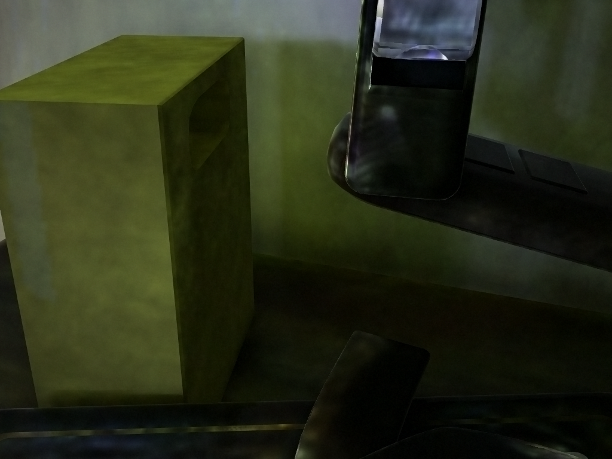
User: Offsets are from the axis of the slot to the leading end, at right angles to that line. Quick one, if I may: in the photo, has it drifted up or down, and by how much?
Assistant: Down, 3.6 mm

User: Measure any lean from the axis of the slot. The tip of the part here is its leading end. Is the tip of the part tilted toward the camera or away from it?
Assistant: toward

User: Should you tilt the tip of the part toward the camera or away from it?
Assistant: away

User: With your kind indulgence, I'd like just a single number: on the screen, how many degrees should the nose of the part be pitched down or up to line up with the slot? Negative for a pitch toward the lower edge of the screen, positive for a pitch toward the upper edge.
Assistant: -13°

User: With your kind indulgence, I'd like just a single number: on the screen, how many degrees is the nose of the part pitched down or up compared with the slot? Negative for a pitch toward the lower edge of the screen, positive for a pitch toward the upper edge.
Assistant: +13°

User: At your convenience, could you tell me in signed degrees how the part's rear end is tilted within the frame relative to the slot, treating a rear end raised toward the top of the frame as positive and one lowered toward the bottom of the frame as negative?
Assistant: -13°

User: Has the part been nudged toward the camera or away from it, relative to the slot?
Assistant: Toward it

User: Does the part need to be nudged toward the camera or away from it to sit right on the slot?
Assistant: Away from it

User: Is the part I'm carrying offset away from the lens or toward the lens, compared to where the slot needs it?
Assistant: It's offset toward the lens.
